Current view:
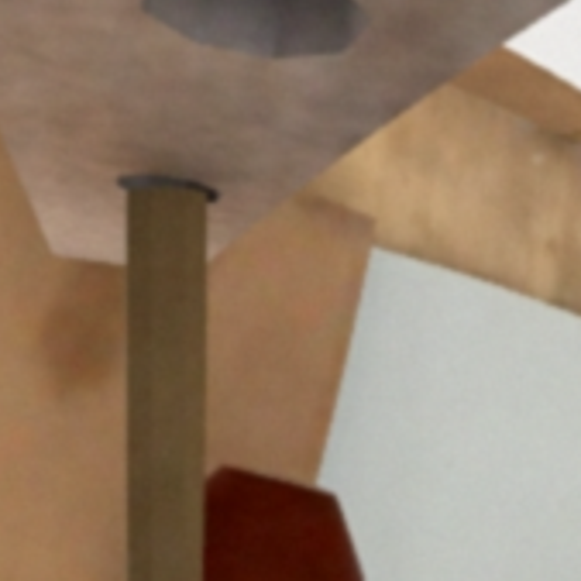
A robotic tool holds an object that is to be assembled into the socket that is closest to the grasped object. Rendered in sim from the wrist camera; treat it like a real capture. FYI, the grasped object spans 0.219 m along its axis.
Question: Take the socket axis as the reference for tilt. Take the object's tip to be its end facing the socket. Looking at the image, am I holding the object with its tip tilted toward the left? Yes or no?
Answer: Yes

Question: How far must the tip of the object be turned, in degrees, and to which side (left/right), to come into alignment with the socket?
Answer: 9 degrees, right

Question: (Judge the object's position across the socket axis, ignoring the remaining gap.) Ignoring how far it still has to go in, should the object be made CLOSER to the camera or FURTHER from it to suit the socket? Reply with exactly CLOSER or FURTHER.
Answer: FURTHER

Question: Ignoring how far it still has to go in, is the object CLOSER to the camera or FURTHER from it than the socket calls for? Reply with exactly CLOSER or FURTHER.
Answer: CLOSER

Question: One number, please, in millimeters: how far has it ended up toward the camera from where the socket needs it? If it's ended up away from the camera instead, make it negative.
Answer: +7.1 mm
